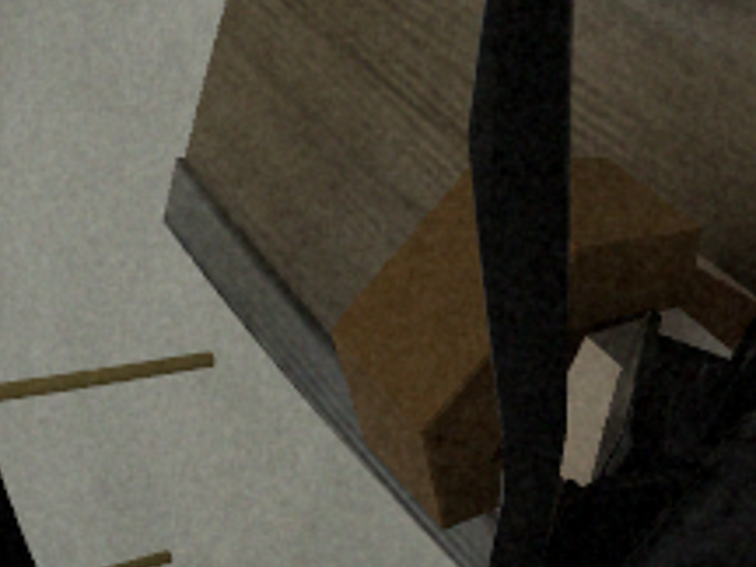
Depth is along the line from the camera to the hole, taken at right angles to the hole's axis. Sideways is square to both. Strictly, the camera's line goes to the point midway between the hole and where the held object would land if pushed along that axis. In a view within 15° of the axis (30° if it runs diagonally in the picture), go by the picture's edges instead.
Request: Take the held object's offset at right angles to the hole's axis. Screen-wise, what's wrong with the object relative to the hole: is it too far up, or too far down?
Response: It's too far up on the screen.
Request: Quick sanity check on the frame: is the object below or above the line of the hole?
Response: Above
